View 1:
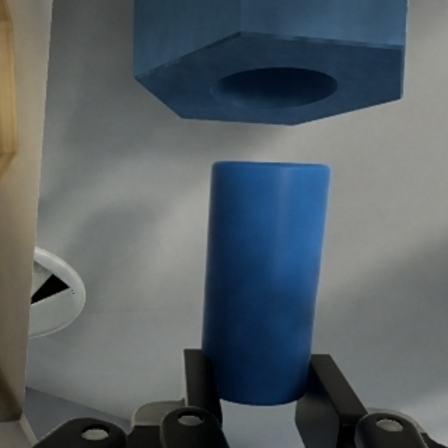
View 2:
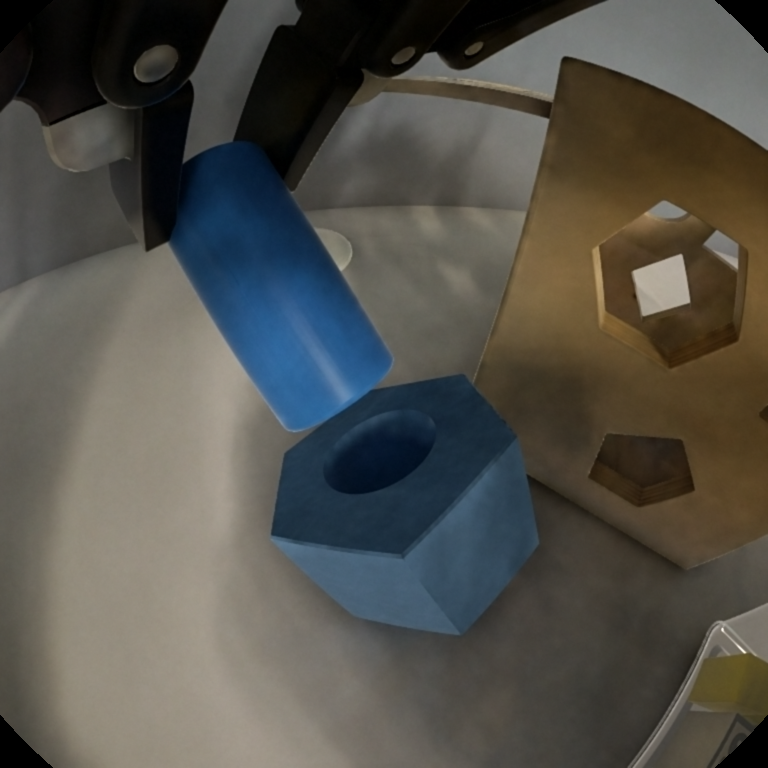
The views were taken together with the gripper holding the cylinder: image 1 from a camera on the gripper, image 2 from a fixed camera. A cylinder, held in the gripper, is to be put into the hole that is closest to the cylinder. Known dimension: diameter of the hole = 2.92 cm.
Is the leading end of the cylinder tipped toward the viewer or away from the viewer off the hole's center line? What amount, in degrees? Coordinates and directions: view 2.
11° toward
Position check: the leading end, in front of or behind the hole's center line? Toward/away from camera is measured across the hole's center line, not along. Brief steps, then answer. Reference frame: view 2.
View 2: leading end at x=340, y=394, hole at x=377, y=447
View 1: leading end at x=270, y=162, hole at x=272, y=90
Let g be the gap along the axis, d the offset away from view 2's camera, and s the offset to the right in view 2
s ≈ -1.5 mm
In view 2 it looks 14.2 mm out along the axis: 0.83 g + 0.55 d + 0.01 s = 14.2
In view 1 it looks 0.1 mm across the axis (right is positive): -0.63 d - 0.78 s = 0.1
Solving: g = 16.0 mm, d = 1.7 mm
Answer: behind
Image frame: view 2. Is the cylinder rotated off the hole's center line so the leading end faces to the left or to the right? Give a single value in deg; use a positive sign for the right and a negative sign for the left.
5
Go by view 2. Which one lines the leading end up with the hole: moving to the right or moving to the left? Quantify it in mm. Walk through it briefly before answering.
Leading end at x=340, y=394, hole at x=377, y=447
Gap along the axis ≈ 15.9 mm
Pushed straight in, it lands at x=370, y=447
Its miss has a component of 6.4 px to the left
Scale that way ≈ 4.17 px/mm
Offset = 6.4 / 4.17 = 1.5 mm
Answer: 1.5 mm right
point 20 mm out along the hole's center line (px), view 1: x=269, y=178
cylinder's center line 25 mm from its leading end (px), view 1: x=262, y=266
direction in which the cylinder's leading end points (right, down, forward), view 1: [0.03, -0.95, -0.31]
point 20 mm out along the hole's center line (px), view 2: x=339, y=378
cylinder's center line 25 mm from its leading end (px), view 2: x=277, y=298
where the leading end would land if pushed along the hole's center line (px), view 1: x=273, y=93
